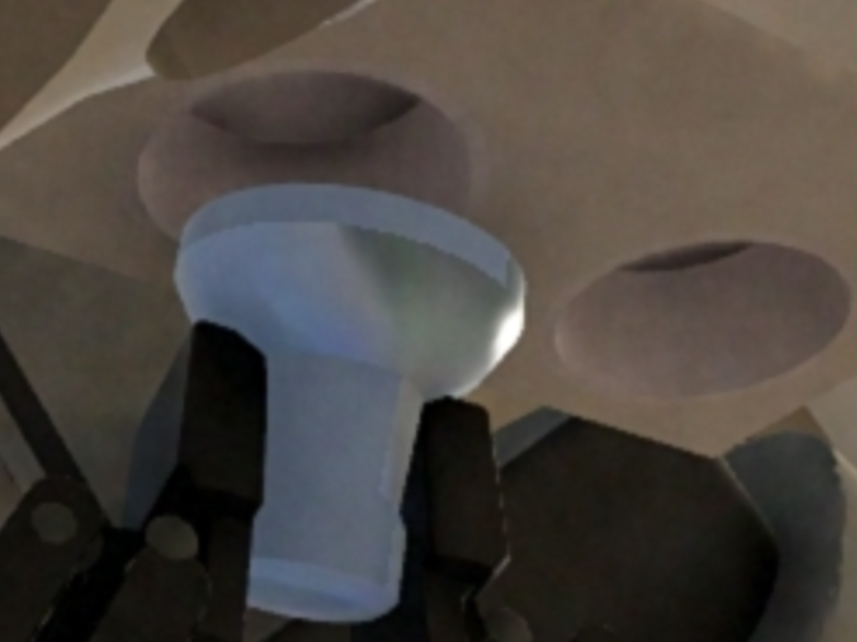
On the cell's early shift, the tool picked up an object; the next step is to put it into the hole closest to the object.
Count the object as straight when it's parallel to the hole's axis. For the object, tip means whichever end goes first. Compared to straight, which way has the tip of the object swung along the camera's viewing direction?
Toward the camera
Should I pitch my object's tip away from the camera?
Yes.
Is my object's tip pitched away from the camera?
No.
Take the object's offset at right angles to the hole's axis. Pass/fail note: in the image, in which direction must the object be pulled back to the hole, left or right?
Left
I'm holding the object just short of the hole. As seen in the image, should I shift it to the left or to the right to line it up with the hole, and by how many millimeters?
To the left, 4 mm
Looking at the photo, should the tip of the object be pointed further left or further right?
It should be pointed further left.
